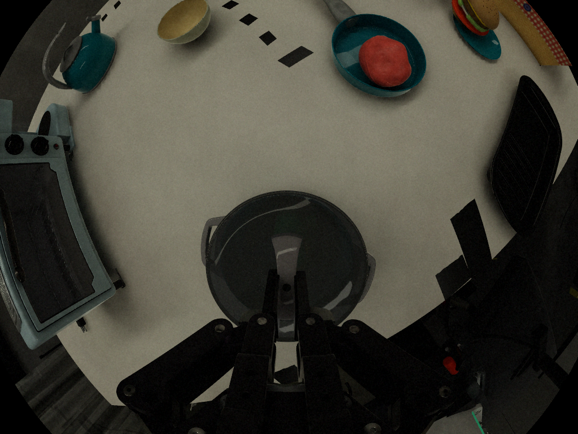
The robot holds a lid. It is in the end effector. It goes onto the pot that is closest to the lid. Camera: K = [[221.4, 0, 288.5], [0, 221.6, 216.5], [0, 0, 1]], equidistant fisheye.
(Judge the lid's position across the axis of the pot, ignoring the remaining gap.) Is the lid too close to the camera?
Yes.
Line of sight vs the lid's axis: 23°
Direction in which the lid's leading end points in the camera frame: [0.00, -0.14, 0.99]
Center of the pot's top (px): (284, 264)
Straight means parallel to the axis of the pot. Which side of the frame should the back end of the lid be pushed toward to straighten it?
Left
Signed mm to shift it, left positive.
3.9 mm
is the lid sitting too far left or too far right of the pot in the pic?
too far right
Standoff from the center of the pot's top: 0.0274 m
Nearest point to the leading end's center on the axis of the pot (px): (279, 279)
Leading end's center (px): (286, 275)
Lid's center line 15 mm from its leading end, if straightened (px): (284, 284)
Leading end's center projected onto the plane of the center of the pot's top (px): (290, 261)
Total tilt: 6°
